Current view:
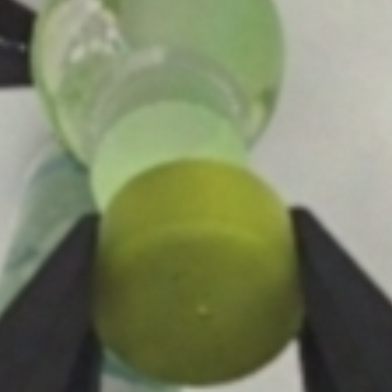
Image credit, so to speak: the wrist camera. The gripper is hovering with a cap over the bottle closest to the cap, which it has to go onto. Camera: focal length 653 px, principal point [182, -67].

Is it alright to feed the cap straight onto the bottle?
No. Swing the cap's tail end 6° right and 8° toward the camera, pivoting on its leading end. Shift the cap 3 mm left and 8 mm toward the camera. Then slide it straight on.
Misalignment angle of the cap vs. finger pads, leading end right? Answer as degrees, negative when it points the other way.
1
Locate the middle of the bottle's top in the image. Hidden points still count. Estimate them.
[171, 175]
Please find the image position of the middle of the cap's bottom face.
[195, 238]
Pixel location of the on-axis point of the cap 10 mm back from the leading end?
[196, 293]
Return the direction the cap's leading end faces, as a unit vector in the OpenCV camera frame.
[0.01, -0.33, 0.95]
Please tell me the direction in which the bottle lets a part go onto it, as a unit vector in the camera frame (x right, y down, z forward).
[-0.07, -0.19, 0.98]
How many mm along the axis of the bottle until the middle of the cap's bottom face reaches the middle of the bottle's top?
6 mm
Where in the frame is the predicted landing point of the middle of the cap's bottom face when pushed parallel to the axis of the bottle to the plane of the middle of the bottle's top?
[192, 216]
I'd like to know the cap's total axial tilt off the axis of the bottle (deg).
10°
